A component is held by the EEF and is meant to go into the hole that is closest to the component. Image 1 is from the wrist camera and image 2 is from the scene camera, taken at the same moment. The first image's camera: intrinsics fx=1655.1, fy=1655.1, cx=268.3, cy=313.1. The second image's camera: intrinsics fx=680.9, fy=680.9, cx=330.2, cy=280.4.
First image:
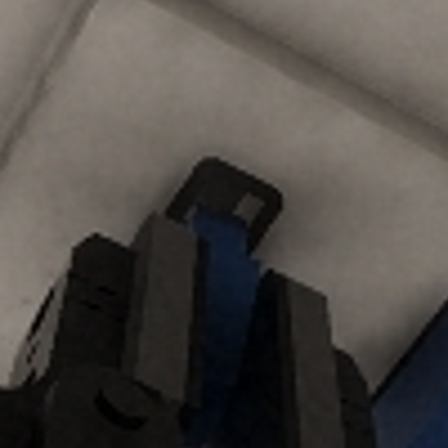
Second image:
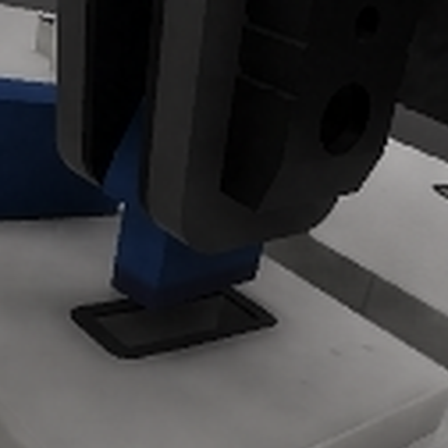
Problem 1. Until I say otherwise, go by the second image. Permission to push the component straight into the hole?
Not yet. Twist the component 10° clockwise, as seen from its rear end. Then guide it straight in.
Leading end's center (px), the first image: (198, 269)
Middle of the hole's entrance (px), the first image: (200, 246)
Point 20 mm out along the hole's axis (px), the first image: (185, 344)
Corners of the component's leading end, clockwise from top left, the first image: (196, 201), (248, 218), (200, 333), (150, 318)
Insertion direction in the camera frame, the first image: [0.05, -0.57, 0.82]
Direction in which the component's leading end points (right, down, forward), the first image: [0.03, -0.58, 0.81]
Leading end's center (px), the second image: (188, 282)
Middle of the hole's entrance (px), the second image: (181, 316)
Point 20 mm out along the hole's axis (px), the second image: (216, 153)
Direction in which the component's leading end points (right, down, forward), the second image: [-0.26, 0.90, 0.36]
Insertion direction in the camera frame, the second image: [-0.27, 0.89, 0.37]
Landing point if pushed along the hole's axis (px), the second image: (181, 314)
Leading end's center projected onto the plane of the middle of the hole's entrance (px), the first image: (201, 250)
